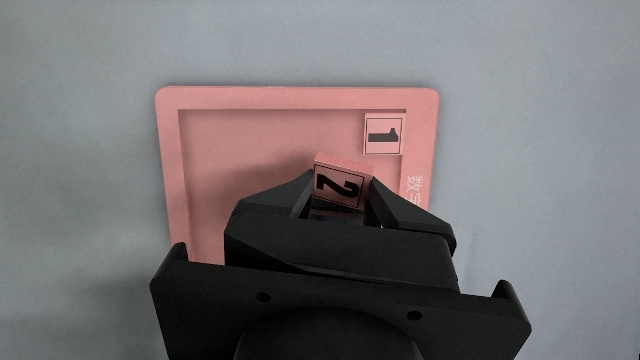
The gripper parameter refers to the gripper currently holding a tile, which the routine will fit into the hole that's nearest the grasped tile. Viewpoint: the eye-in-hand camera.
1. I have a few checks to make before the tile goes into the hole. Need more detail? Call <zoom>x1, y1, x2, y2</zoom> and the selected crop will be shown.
<zoom>290, 130, 400, 240</zoom>
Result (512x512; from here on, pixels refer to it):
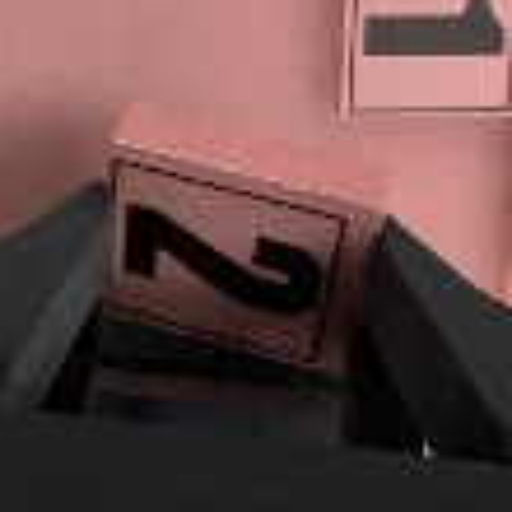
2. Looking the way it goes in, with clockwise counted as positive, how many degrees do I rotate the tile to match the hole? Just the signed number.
-11.4
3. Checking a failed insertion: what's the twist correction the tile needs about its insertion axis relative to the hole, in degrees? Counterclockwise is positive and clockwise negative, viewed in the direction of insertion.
11.4°
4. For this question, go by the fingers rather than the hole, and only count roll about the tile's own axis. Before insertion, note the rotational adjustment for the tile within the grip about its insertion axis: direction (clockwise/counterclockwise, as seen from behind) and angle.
Counterclockwise, 11.1°
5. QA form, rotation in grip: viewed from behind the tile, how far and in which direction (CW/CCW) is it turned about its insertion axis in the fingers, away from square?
11.1° CW
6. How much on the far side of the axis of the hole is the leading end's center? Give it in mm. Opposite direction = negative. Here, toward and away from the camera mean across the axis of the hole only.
-2.1
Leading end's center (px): (225, 324)
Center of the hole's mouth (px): (219, 343)
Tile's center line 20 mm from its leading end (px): (243, 214)
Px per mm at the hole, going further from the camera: 6.5
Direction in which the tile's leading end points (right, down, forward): [-0.06, 0.65, 0.76]
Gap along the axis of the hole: 6.8 mm
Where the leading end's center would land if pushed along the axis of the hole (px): (220, 357)
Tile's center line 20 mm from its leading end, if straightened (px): (245, 215)
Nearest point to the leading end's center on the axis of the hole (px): (224, 309)
